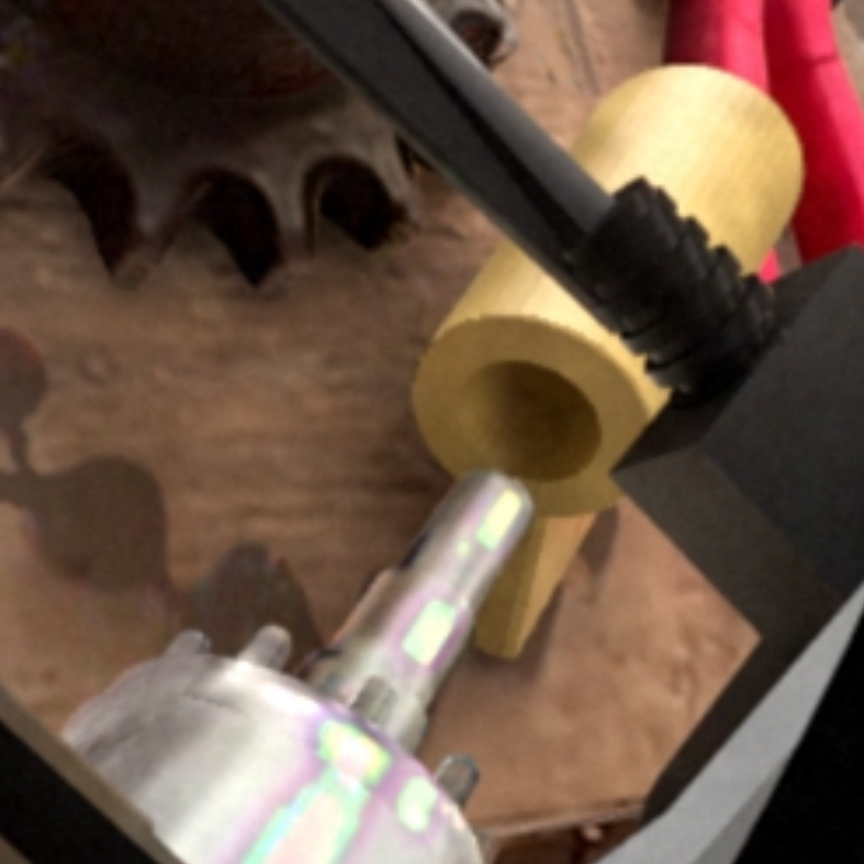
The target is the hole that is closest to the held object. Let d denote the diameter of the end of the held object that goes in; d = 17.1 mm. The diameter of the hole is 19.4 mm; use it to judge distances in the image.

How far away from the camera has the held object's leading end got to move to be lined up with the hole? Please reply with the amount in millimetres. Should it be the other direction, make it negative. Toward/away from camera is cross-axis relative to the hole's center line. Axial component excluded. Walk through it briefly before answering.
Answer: Leading end at (497, 498), hole at (527, 422)
Gap along the axis ≈ 5.7 mm
Pushed straight in, it lands at (513, 471)
Its miss has a component of 49.5 px away from the camera
Scale that way ≈ 5.61 px/mm
Offset = 49.5 / 5.61 = 8.8 mm
So: -8.8
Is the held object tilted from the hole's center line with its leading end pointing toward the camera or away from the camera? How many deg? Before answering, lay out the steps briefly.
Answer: Leading end at (497, 498)
50 mm back along its center line: (314, 771)
If it were straight, that would be at (330, 766)
The difference has a component of 13.5 px away from the camera
At about 4.59 px/mm, that's 13.5 / 4.59 = 2.9 mm
Its rear end leans asin(2.9 / 50) = 3° that way, so its leading end points toward the camera
So: 3° toward
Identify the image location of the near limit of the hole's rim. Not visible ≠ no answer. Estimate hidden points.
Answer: (558, 372)
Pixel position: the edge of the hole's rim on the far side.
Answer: (498, 468)
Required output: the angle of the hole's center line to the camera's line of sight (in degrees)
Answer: 44
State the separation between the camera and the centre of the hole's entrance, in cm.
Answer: 22.3 cm
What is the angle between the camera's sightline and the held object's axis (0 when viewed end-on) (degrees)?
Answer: 50
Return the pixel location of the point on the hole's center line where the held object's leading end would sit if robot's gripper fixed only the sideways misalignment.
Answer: (510, 449)
